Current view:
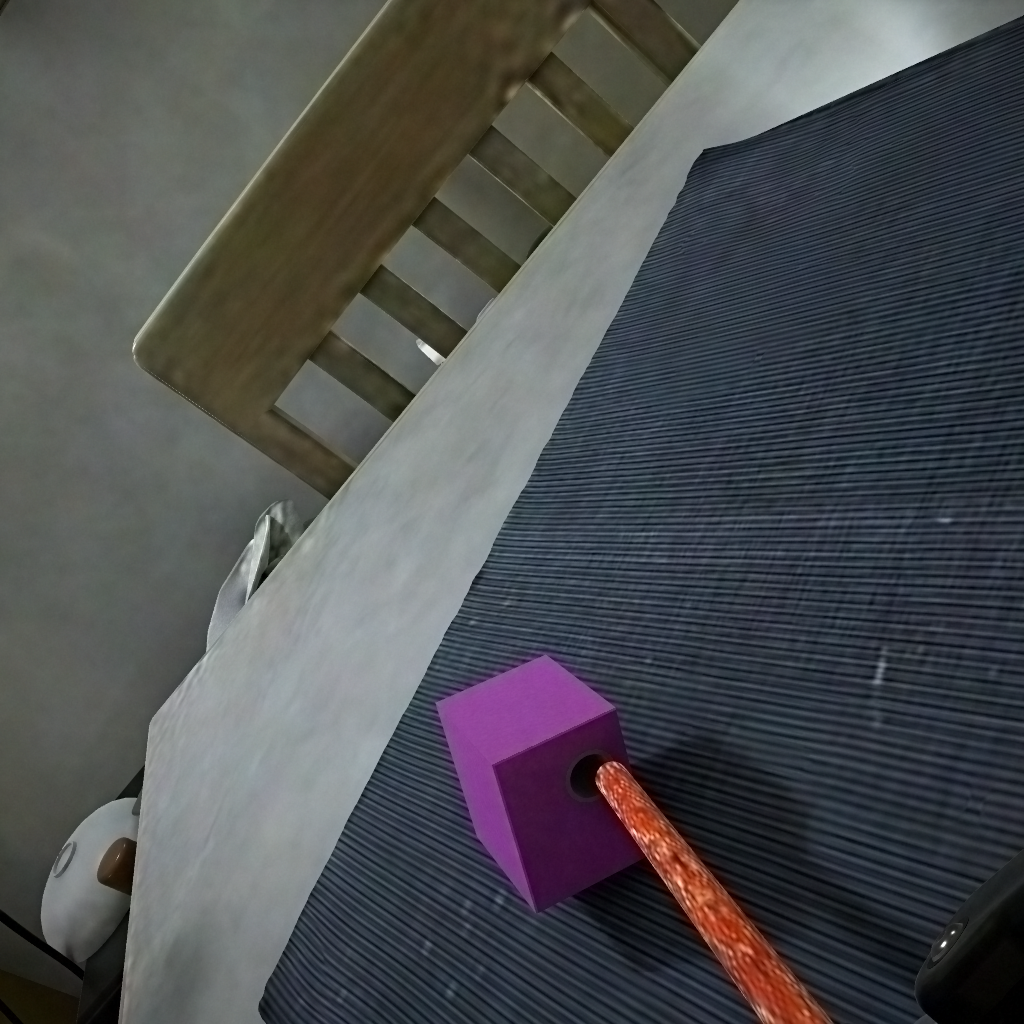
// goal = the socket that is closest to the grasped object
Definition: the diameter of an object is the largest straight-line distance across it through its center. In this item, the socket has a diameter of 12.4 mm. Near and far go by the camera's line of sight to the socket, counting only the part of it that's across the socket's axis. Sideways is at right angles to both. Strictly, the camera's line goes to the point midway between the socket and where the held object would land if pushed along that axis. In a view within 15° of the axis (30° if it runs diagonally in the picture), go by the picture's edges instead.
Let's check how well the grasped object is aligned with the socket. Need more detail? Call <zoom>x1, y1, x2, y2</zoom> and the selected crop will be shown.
<zoom>530, 690, 680, 840</zoom>
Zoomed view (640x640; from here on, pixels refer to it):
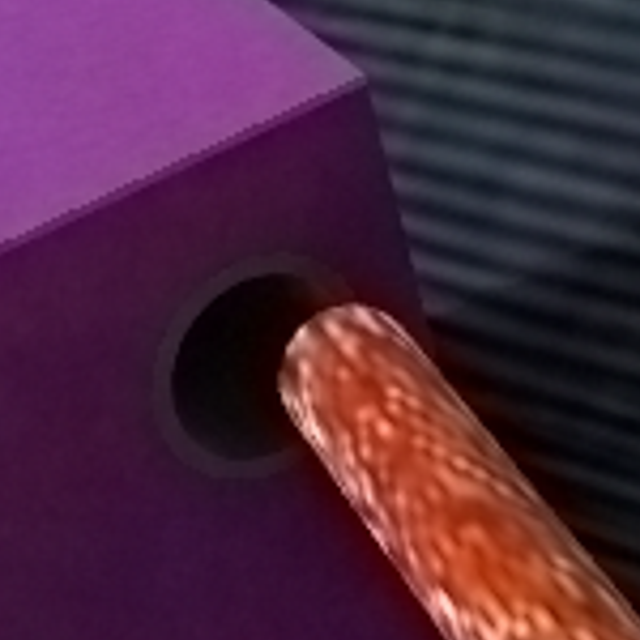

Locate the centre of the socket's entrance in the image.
(260, 367)

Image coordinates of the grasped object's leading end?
(346, 372)

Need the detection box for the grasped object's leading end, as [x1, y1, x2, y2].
[277, 302, 415, 441]

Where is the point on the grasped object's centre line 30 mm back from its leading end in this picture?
(485, 555)

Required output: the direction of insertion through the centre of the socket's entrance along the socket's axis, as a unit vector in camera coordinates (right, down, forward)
[-0.39, -0.20, 0.90]

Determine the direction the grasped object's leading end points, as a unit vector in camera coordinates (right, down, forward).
[-0.16, -0.09, 0.98]

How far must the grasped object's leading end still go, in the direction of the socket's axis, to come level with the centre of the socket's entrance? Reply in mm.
10.7 mm

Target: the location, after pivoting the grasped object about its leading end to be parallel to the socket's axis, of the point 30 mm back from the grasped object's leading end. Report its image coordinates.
(607, 603)

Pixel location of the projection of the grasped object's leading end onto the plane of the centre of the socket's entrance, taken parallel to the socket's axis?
(265, 300)

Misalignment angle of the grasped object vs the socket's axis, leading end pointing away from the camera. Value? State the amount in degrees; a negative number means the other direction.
15

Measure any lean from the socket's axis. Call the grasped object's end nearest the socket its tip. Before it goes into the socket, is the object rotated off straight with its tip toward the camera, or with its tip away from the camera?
It's rotated with its tip away from the camera.

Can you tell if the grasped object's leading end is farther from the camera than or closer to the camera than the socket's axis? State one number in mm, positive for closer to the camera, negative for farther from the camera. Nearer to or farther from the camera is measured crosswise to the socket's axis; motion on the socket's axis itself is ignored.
3.1

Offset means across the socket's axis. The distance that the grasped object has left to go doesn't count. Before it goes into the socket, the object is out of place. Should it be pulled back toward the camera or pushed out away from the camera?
Pushed out
